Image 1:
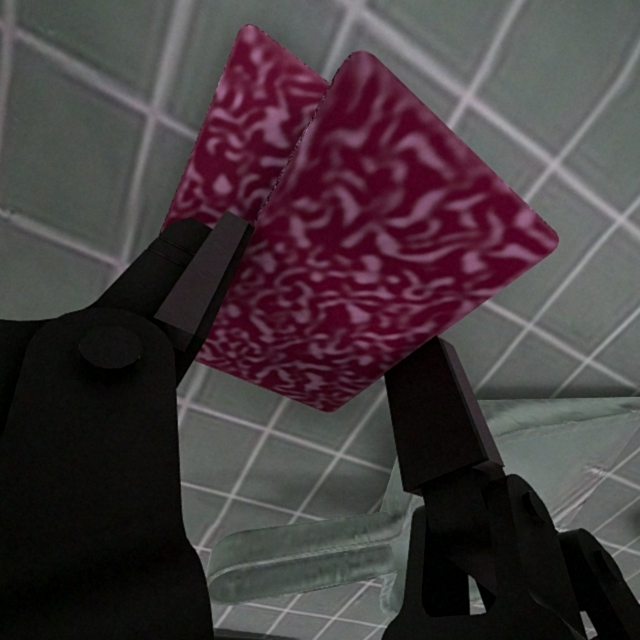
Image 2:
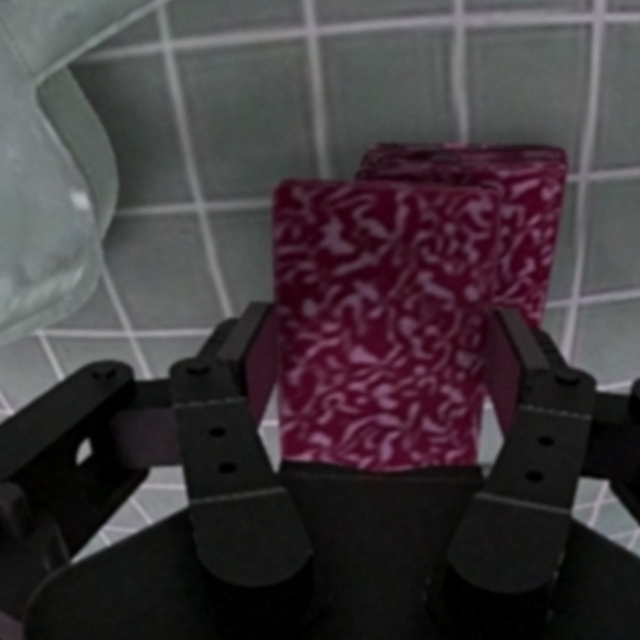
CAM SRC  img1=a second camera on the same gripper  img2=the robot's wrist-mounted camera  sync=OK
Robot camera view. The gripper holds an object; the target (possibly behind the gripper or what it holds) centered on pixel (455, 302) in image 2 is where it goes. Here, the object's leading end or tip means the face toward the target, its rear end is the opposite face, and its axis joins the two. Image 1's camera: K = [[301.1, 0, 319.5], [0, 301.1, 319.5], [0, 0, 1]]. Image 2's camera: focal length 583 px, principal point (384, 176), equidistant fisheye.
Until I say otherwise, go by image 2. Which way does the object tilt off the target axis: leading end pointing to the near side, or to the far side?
far side

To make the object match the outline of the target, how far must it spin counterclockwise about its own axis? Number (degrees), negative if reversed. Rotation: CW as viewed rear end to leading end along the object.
+1

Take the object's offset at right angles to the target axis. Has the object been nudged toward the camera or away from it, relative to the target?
Toward it

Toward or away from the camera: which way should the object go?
Away from the camera
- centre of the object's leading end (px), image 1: (335, 305)
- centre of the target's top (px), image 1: (268, 247)
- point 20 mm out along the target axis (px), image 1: (261, 263)
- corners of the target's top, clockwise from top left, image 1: (249, 15), (433, 165), (279, 389), (123, 319)
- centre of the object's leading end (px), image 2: (383, 345)
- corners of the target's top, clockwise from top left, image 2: (356, 167), (571, 165), (524, 395), (359, 405)
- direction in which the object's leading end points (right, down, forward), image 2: [0.01, -0.14, 0.99]
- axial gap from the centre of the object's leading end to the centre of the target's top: 18 mm
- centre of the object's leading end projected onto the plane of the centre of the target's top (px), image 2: (379, 304)
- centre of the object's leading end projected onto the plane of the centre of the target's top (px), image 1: (328, 284)

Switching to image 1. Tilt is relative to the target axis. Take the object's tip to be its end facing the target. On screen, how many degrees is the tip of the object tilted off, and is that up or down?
18°, up

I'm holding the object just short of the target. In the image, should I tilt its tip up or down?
Down
